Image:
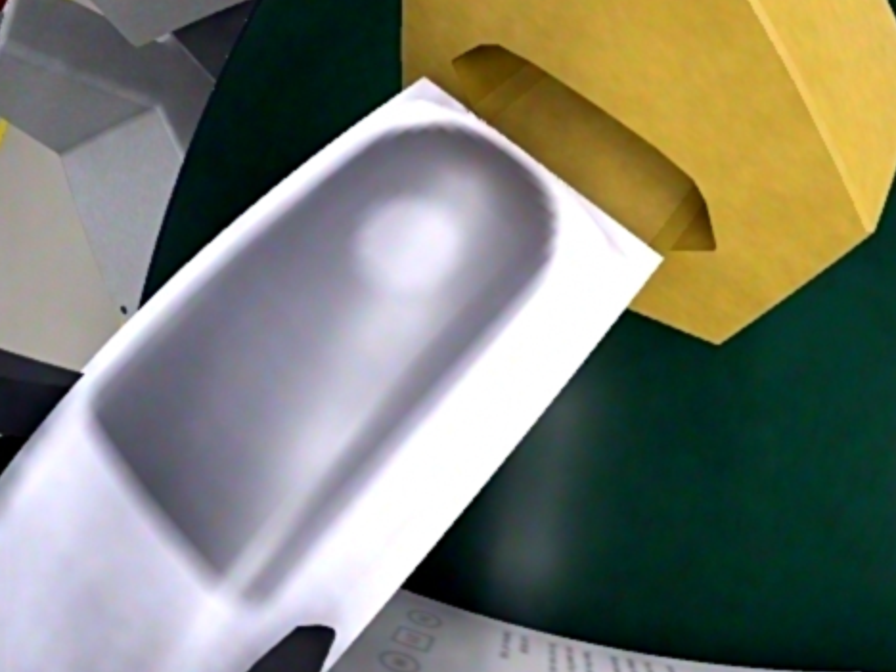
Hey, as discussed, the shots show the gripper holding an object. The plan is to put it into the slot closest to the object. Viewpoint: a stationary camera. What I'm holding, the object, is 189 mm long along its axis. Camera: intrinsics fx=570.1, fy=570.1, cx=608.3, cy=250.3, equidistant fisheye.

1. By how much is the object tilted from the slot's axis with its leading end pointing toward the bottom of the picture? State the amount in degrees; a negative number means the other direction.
1.7

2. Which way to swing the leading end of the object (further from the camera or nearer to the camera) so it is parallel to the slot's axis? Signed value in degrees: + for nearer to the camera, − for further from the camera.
1.2

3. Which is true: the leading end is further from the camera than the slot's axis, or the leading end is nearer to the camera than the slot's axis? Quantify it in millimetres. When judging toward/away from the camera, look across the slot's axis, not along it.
5.8 mm further

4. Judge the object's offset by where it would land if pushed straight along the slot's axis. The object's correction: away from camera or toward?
Toward the camera.

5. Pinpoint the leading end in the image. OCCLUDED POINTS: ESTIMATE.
[535, 161]

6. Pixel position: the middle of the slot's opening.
[576, 148]

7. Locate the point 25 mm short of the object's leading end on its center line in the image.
[431, 257]

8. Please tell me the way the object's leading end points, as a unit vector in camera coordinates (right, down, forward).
[0.55, -0.64, 0.54]

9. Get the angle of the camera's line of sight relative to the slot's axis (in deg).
53.7

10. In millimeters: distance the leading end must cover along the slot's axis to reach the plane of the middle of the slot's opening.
3.9 mm

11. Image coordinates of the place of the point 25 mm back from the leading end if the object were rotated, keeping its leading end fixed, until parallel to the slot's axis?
[434, 261]

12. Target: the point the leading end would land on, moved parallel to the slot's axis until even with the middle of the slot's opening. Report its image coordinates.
[548, 148]
